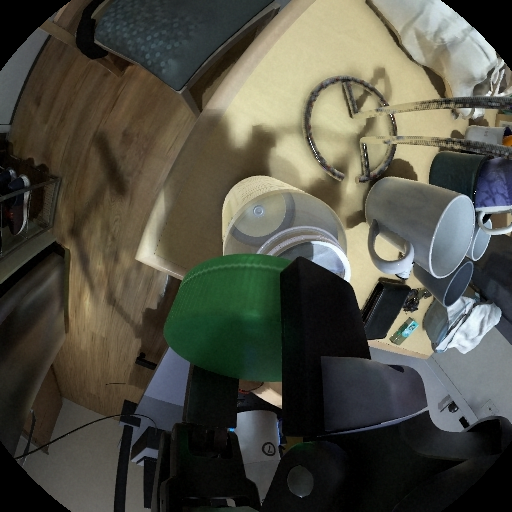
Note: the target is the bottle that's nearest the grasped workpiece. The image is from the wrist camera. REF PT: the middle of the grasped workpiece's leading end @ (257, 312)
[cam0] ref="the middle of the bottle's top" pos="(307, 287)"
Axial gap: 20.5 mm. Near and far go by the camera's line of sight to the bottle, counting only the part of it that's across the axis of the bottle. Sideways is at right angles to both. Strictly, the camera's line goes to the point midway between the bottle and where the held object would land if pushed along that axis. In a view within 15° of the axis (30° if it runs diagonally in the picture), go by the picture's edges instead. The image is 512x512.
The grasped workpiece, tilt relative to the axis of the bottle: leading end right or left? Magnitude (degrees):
Right, 20 degrees
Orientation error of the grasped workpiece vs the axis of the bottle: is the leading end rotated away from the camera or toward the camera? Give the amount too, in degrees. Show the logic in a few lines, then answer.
Leading end at (257, 312)
10 mm back along its center line: (254, 336)
If it were straight, that would be at (261, 331)
The difference has a component of 3.6 px away from the camera
At about 2.06 px/mm, that's 3.6 / 2.06 = 1.7 mm
Its tail end leans asin(1.7 / 10) = 10° that way, so its leading end points toward the camera
So: Toward, 10 degrees
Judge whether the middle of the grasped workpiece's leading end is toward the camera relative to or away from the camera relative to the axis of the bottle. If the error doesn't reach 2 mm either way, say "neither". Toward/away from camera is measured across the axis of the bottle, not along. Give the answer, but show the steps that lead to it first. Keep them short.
Leading end at (257, 312), bottle at (307, 287)
Gap along the axis ≈ 20.5 mm
Pushed straight on, it lands at (250, 282)
Its miss has a component of 27.7 px toward the camera
Scale that way ≈ 1.73 px/mm
Offset = 27.7 / 1.73 = 16.0 mm
So: Toward
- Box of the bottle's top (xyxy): [257, 240, 350, 324]
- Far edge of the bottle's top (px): (317, 319)
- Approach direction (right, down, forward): [-0.15, -0.43, 0.89]
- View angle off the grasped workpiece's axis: 58 degrees
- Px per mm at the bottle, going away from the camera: 1.6
